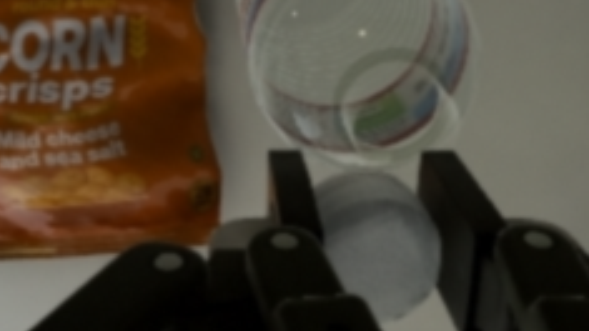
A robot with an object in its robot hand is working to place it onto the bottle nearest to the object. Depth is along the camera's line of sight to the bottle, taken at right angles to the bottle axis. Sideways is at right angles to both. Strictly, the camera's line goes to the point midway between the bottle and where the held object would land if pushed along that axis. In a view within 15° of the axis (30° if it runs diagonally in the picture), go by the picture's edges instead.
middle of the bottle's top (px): (392, 107)
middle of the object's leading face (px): (358, 232)
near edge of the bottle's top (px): (368, 56)
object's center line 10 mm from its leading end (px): (368, 254)
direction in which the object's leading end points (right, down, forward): [-0.05, -0.29, 0.95]
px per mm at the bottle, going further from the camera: 3.7
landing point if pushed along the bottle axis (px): (331, 159)
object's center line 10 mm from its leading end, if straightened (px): (368, 258)
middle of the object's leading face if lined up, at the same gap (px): (433, 172)
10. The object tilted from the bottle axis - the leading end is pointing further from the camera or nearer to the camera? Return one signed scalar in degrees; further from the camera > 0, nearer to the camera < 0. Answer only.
5
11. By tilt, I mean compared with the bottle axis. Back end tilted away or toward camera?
toward
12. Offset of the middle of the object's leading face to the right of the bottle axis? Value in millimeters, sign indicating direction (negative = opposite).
-19.0
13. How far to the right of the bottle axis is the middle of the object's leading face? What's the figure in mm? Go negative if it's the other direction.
-19.0
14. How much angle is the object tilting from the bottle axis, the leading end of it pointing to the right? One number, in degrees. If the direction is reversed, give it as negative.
-2
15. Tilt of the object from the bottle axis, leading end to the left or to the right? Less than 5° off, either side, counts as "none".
none
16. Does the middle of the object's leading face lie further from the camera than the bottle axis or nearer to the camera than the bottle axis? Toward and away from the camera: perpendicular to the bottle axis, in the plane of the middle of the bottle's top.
further
